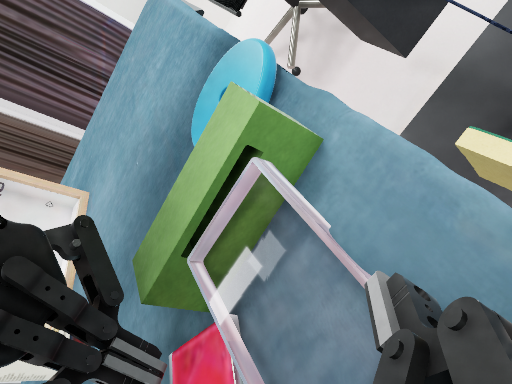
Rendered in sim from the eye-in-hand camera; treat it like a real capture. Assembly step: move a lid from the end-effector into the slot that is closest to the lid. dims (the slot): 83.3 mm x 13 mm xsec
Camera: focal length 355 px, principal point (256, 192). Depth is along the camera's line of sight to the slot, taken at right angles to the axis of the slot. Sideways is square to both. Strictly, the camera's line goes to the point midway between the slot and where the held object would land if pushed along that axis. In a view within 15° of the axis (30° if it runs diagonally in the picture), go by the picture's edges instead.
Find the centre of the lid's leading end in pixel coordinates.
(224, 211)

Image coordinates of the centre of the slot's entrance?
(220, 205)

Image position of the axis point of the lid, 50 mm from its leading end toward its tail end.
(264, 272)

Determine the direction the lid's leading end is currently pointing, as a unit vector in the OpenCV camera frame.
[-0.47, -0.59, 0.66]

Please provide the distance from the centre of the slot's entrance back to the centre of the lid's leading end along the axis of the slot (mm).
5 mm

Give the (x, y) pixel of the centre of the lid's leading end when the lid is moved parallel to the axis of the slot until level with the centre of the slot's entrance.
(221, 207)

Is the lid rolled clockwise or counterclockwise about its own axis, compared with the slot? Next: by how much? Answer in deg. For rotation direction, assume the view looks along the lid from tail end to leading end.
counterclockwise, 2 degrees

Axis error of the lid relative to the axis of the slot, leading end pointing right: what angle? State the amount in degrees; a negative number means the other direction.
-1

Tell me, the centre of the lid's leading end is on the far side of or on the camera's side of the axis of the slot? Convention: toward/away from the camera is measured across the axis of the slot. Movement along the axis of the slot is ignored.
far side

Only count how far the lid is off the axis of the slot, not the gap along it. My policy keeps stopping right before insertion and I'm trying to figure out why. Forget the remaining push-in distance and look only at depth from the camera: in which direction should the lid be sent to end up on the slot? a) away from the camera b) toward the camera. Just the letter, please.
b

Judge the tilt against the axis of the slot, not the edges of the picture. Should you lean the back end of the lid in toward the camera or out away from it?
toward
